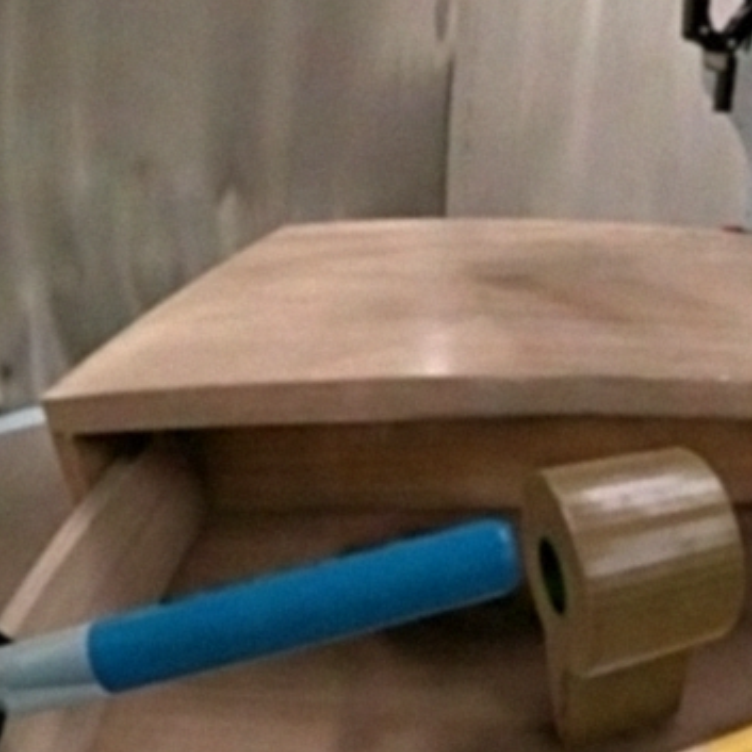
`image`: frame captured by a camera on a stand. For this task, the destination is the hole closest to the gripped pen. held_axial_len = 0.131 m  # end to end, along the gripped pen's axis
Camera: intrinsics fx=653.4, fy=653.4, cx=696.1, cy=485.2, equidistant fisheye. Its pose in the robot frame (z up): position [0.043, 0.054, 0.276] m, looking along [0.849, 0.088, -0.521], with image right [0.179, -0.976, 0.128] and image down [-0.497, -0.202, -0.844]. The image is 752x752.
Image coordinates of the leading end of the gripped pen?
(515, 550)

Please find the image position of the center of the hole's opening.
(551, 575)

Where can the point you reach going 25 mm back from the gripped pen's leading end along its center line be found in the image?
(395, 582)

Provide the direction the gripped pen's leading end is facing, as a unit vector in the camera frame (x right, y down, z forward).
[0.88, -0.23, 0.42]

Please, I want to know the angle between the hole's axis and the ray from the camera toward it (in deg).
75

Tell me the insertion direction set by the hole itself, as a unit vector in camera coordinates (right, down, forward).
[0.86, -0.17, 0.48]

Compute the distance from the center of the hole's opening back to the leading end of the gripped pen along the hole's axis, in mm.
9.2

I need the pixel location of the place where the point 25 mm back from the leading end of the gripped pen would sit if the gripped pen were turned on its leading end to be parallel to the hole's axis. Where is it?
(393, 575)

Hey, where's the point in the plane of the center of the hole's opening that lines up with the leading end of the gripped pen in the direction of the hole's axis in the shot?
(557, 541)

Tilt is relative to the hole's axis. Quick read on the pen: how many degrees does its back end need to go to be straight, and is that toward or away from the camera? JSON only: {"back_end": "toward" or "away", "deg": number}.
{"back_end": "toward", "deg": 4}

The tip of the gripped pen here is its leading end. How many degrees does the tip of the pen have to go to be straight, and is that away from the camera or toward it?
4°, away from the camera

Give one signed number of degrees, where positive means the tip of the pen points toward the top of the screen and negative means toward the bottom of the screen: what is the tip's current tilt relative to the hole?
3

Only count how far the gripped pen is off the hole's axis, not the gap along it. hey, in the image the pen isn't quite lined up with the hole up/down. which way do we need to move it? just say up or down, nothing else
down

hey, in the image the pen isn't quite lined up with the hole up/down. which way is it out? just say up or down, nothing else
up

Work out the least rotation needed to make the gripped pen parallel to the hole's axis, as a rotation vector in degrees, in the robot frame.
[4, 3, 1]

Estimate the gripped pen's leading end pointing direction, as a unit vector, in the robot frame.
[0.63, -0.77, 0.08]

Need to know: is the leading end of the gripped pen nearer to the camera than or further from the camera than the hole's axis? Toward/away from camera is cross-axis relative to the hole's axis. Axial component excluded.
nearer

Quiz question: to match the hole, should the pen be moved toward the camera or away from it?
Away from it
